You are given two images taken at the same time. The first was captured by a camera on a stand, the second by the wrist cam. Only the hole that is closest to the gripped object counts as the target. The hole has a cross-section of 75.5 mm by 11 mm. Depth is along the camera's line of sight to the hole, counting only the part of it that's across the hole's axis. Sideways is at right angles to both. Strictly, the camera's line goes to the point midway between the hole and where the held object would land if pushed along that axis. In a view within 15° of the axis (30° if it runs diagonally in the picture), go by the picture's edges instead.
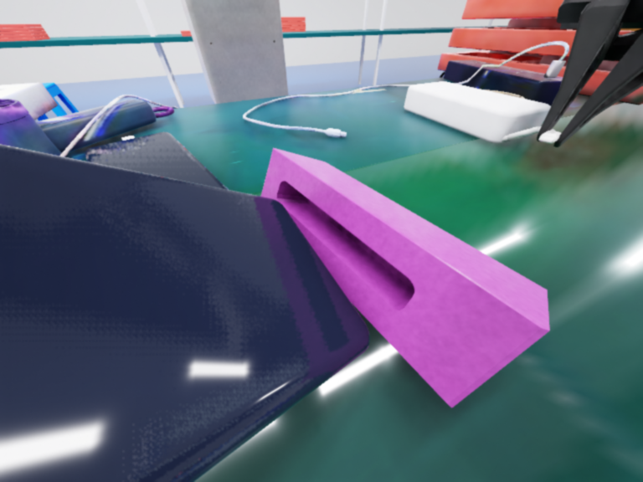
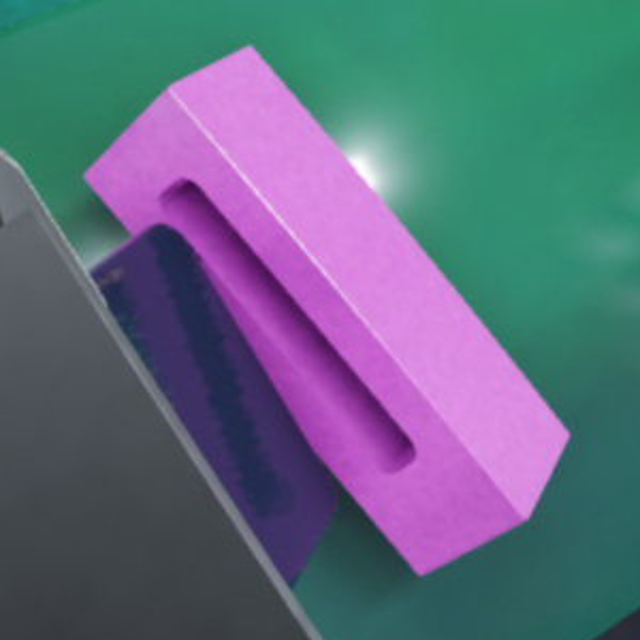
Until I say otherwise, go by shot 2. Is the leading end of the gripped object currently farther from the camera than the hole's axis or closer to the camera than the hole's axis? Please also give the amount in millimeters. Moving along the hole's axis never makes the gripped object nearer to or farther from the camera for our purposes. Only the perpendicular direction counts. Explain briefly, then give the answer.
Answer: Shot 2: leading end at (247, 367), hole at (288, 327)
Shot 1: leading end at (314, 261), hole at (327, 230)
Let g be the gap along the axis, d the offset away from shot 2's camera, and s the offset downward in shot 2
s ≈ 0.0 mm
In shot 2 it looks 12.0 mm out along the axis: 0.59 g + 0.81 d = 12.0
In shot 1 it looks 12.4 mm across the axis (down is positive): 0.88 d + 0.48 s = 12.4
Solving: g = 1.0 mm, d = 14.1 mm
Final answer: 14.1 mm farther
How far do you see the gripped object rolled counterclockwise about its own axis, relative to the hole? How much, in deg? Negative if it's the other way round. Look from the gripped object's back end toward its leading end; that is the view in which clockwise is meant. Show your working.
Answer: Across its leading end, its midline runs from (164, 230) to (326, 498)
Matched to the hole, that would run from (142, 246) to (351, 485)
So it's rolled about 12° clockwise
Final answer: -12
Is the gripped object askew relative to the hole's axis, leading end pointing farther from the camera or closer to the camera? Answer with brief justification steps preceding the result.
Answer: If it were straight, the gripped object would be seen about 39° from end-on
It's seen about 32° from end-on
Its back end leans 39 - 32 = 7° closer to the camera, so its leading end points farther from the camera
Final answer: Farther
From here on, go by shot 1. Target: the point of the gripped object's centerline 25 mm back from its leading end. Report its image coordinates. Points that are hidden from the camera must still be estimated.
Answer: (261, 266)
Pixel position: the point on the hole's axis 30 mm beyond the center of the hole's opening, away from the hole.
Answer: (254, 234)
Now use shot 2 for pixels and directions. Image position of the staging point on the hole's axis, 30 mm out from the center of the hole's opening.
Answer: (220, 394)
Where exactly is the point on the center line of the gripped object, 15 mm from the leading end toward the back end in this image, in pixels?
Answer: (221, 397)
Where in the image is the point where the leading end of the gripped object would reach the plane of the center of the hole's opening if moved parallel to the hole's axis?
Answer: (250, 365)
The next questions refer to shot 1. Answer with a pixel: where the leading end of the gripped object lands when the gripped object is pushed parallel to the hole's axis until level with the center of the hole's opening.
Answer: (316, 261)
